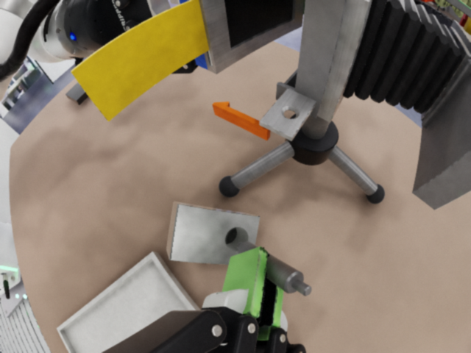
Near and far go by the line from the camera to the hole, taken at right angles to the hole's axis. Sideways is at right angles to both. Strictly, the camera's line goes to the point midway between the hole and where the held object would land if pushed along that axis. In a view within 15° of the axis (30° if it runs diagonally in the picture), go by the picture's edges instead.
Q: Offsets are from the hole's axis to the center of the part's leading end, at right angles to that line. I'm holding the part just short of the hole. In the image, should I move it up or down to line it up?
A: up

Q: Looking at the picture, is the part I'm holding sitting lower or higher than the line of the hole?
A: lower

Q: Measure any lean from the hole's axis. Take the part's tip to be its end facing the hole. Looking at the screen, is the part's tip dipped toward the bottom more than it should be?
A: No

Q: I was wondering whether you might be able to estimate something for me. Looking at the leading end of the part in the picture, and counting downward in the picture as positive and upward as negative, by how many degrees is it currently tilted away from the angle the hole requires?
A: -3°

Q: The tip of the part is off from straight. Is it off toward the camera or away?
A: toward

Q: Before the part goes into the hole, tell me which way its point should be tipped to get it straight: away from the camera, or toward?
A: Away

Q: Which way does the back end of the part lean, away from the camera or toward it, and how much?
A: Away from the camera, 4 degrees.
